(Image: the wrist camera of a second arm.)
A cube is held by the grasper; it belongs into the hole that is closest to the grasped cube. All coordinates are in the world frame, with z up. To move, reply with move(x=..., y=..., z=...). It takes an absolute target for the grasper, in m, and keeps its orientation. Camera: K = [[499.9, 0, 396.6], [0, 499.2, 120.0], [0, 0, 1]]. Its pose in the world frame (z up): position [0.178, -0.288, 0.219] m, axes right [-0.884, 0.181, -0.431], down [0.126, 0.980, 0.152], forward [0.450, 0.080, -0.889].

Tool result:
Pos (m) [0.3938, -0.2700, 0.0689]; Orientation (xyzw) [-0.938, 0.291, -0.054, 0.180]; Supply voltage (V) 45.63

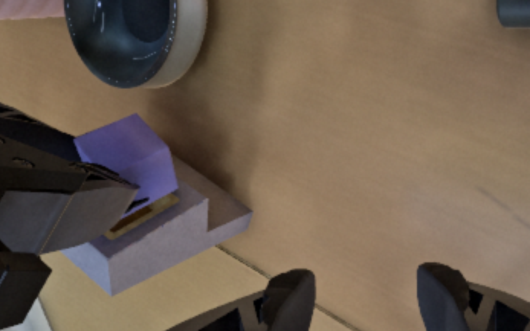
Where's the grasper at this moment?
[0.3938, -0.2700, 0.0689]
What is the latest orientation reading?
[-0.938, 0.291, -0.054, 0.180]
